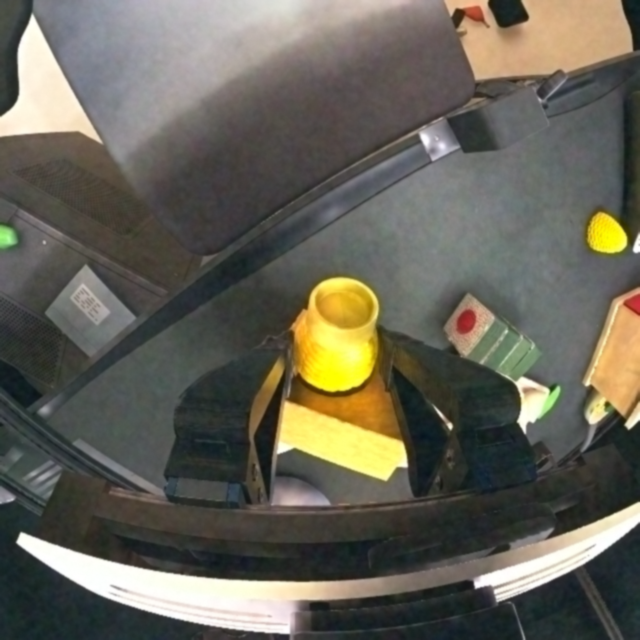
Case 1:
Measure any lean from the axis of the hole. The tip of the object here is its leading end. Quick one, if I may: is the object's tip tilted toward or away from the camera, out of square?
Away
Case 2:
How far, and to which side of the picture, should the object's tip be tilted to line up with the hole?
2° to the right
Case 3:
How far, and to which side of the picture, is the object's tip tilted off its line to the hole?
2° to the left
